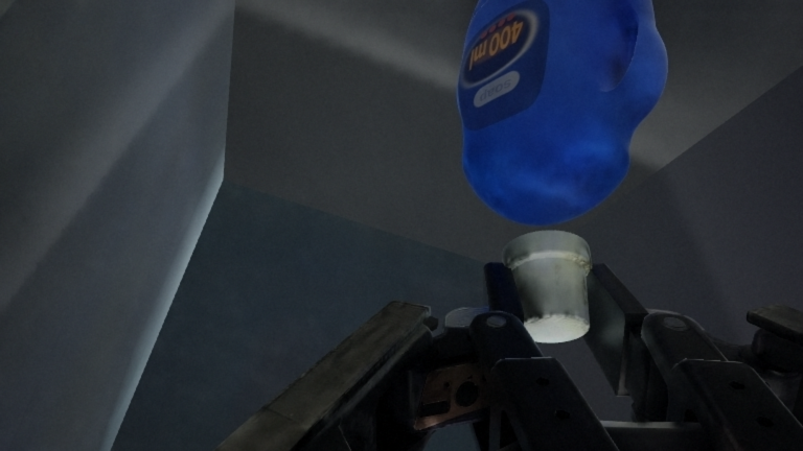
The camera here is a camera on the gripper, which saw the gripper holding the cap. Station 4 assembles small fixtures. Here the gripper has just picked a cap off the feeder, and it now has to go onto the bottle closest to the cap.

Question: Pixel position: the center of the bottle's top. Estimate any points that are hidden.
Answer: (546, 213)
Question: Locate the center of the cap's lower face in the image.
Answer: (544, 252)
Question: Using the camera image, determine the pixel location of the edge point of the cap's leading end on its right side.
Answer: (589, 250)
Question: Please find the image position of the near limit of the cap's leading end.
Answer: (545, 229)
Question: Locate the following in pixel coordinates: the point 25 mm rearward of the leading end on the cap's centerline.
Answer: (553, 331)
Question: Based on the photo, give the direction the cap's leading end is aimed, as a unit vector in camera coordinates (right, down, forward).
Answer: [0.05, -0.83, 0.55]
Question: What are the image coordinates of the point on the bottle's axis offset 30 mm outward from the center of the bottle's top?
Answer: (543, 302)
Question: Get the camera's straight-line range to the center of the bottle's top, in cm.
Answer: 17.5 cm
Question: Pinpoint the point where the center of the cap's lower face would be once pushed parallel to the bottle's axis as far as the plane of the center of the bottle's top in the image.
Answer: (546, 214)
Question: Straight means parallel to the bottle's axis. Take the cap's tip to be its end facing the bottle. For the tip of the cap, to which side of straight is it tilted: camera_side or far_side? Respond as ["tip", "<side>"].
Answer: ["tip", "far_side"]
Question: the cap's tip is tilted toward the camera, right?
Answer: no
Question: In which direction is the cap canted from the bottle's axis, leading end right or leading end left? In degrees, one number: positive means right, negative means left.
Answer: -7
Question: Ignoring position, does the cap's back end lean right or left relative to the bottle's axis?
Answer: Right
